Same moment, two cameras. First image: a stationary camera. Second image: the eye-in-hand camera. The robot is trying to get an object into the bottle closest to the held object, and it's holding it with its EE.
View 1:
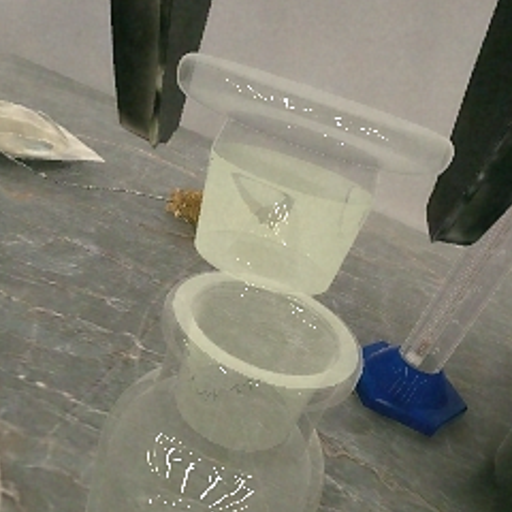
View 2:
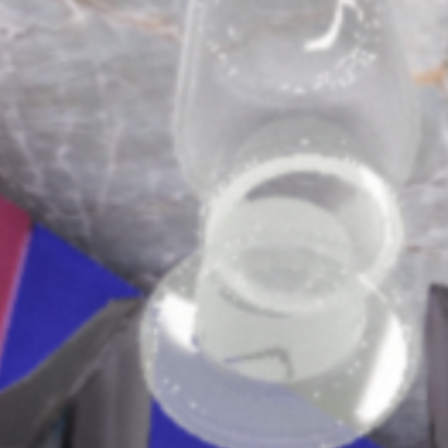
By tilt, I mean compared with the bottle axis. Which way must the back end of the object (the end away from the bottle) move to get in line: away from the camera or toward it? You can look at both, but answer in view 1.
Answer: Toward it
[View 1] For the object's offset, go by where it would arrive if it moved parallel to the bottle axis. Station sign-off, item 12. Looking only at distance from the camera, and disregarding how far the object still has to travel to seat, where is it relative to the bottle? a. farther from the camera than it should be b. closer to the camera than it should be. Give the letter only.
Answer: a
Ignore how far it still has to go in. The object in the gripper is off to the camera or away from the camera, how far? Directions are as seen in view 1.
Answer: Away from the camera, 2.4 mm.
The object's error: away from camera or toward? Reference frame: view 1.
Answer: Away from the camera.
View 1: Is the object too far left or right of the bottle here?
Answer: left
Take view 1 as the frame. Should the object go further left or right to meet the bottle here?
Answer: right
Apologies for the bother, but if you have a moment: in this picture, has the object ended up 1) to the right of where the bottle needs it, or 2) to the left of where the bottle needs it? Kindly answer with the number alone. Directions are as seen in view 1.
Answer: 2
